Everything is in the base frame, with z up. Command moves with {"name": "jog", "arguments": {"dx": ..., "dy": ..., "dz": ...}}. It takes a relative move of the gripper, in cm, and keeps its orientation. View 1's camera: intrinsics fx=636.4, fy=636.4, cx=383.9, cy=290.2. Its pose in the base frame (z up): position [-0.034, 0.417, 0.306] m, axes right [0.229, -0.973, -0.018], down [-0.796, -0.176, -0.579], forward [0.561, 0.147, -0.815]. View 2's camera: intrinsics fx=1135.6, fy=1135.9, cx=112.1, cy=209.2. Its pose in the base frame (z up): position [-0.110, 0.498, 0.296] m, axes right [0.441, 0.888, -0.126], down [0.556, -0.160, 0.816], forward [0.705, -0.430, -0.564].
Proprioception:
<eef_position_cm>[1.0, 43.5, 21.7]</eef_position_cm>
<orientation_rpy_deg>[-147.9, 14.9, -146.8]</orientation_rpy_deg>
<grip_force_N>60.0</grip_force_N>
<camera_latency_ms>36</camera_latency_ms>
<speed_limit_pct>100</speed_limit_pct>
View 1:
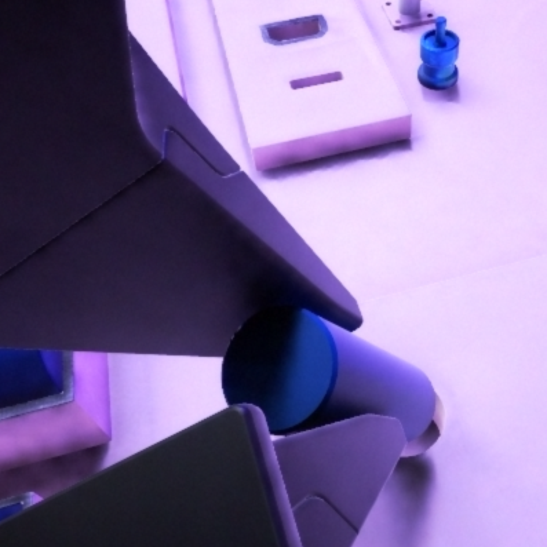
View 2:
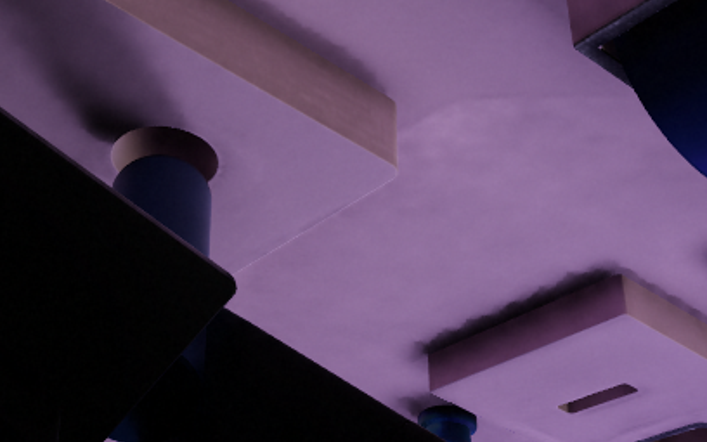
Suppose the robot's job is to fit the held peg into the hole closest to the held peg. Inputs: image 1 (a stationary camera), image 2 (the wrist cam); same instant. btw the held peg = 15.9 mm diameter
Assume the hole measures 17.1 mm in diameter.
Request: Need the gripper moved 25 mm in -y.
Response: {"name": "jog", "arguments": {"dx": 0.0, "dy": -2.5, "dz": 0.0}}
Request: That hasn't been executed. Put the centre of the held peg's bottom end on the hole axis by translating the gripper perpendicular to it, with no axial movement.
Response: {"name": "jog", "arguments": {"dx": 0.2, "dy": -0.1, "dz": 0.0}}
